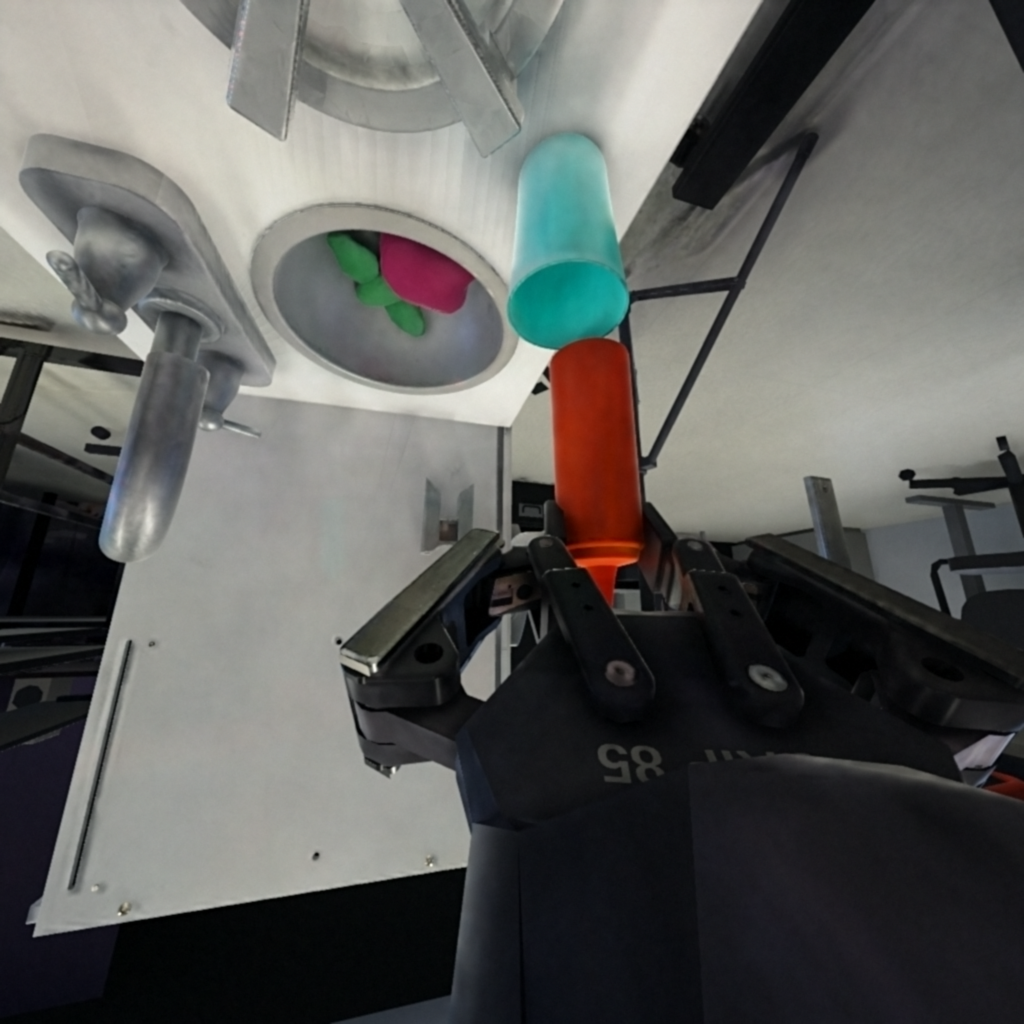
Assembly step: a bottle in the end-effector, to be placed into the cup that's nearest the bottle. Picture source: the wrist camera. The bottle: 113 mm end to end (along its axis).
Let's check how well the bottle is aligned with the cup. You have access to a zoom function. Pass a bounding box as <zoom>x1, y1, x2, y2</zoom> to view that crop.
<zoom>430, 190, 900, 660</zoom>
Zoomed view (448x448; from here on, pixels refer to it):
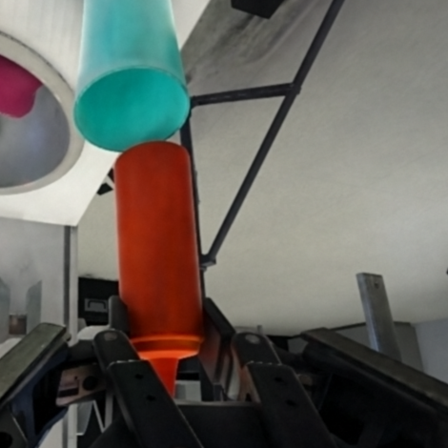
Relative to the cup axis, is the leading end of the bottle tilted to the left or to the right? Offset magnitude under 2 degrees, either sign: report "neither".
neither
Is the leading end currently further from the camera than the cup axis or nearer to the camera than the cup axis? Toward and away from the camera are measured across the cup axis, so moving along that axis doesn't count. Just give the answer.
Further
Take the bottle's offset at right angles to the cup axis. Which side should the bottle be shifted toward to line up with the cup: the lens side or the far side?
the lens side
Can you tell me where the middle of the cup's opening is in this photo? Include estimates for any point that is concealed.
(130, 115)
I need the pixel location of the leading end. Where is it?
(150, 163)
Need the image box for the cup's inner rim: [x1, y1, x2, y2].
[75, 69, 186, 151]
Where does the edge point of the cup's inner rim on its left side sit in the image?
(76, 123)
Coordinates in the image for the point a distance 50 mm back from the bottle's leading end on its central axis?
(156, 261)
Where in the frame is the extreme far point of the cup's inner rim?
(132, 151)
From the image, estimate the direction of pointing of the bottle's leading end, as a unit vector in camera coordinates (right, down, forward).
[-0.01, -0.97, 0.23]
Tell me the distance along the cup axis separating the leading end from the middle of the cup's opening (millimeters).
6 mm
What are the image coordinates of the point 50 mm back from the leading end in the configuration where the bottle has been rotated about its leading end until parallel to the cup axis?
(155, 261)
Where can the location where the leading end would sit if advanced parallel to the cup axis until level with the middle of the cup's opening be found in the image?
(150, 152)
